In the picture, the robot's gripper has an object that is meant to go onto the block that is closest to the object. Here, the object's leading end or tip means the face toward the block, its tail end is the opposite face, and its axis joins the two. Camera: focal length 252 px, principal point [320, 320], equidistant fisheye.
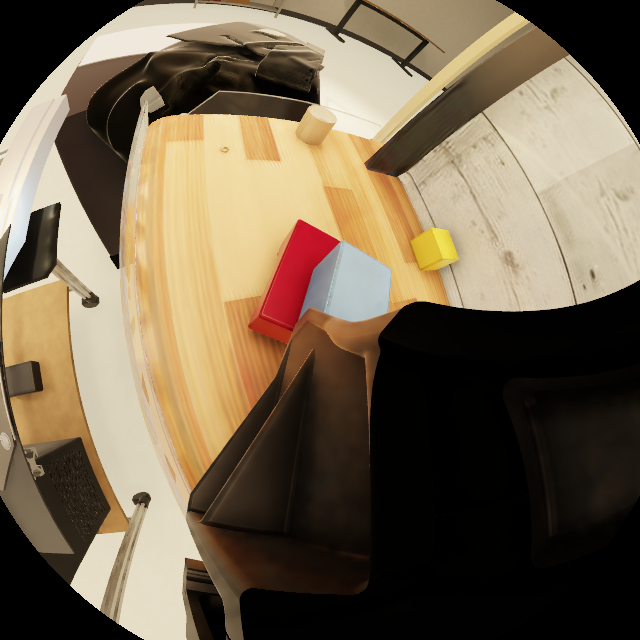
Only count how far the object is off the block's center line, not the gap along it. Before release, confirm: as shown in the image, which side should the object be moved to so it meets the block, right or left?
Left

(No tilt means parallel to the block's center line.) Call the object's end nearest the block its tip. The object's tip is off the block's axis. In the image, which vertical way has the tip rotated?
Down

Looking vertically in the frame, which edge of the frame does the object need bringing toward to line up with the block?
The top edge

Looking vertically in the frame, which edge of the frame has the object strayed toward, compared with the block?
The bottom edge
